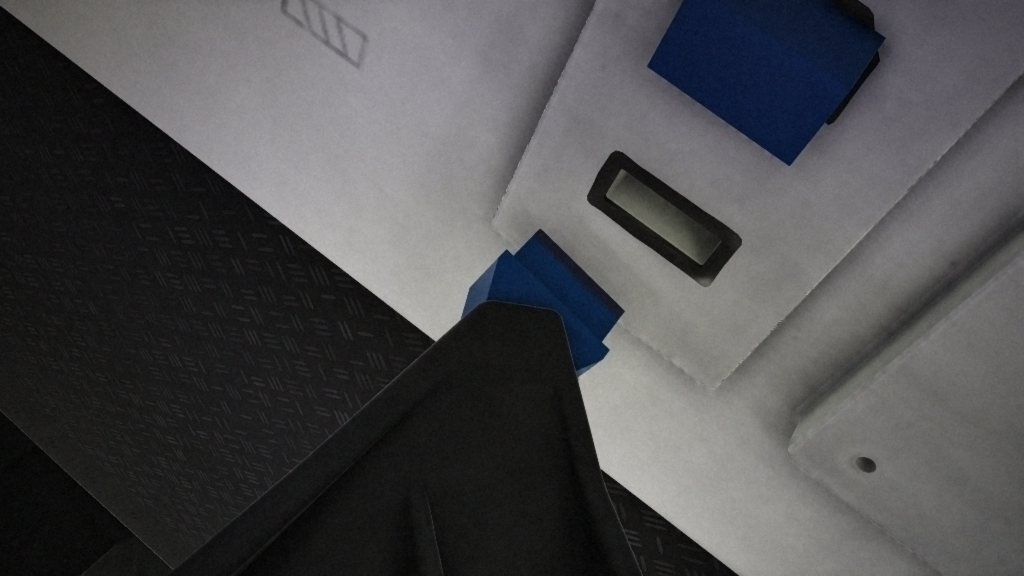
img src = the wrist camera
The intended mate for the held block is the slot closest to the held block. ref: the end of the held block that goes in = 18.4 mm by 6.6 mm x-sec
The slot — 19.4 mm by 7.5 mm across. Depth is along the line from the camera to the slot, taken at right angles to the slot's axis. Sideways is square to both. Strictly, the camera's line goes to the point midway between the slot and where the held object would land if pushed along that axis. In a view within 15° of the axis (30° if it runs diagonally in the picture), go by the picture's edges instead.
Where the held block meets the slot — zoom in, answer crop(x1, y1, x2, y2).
crop(390, 10, 780, 400)
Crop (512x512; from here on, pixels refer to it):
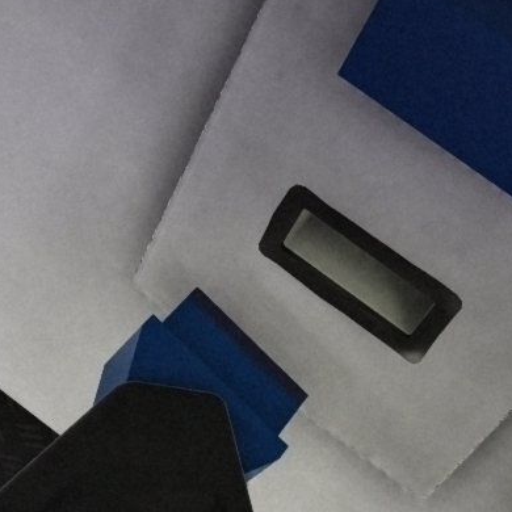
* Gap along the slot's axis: 13 mm
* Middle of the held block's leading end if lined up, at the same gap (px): (307, 332)
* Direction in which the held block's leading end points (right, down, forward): [0.51, -0.55, 0.67]
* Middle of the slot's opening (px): (355, 274)

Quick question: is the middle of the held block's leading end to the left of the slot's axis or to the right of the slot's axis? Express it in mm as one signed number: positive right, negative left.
-5

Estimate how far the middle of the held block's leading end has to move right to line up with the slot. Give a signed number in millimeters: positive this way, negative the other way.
5

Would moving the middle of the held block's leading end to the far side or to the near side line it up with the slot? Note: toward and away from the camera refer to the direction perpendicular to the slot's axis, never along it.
Near side
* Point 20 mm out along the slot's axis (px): (280, 365)

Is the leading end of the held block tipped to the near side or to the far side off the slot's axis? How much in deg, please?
Far side, 1°

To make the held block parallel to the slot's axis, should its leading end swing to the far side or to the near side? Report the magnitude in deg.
Near side, 1°
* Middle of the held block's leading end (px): (238, 353)

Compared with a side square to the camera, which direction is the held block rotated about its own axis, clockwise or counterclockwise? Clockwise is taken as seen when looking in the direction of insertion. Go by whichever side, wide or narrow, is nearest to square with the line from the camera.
Clockwise

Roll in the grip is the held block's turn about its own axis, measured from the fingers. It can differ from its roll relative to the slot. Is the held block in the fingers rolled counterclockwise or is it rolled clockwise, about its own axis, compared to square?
Clockwise

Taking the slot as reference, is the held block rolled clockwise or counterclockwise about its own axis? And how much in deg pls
Clockwise, 12°

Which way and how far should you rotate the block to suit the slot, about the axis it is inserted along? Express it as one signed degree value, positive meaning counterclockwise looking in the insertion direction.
+12°
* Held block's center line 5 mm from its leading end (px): (218, 376)
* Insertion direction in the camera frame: [0.52, -0.55, 0.66]
